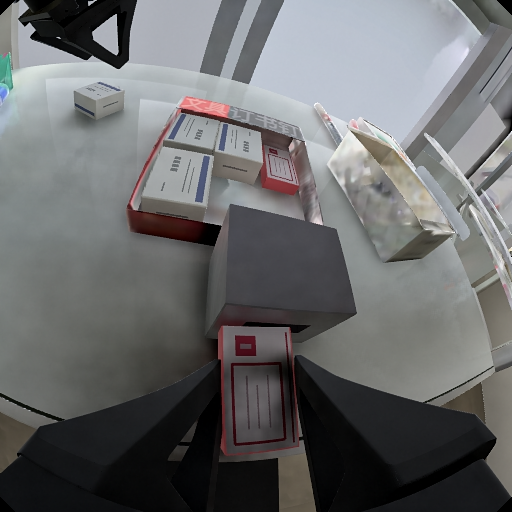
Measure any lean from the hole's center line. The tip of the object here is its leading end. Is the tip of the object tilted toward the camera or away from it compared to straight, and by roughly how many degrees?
Toward the camera, 2.4°
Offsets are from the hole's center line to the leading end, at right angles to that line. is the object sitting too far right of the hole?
no
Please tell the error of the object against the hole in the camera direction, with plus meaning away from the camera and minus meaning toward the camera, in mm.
-3.9 mm
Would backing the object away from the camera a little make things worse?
No
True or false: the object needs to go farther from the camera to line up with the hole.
True
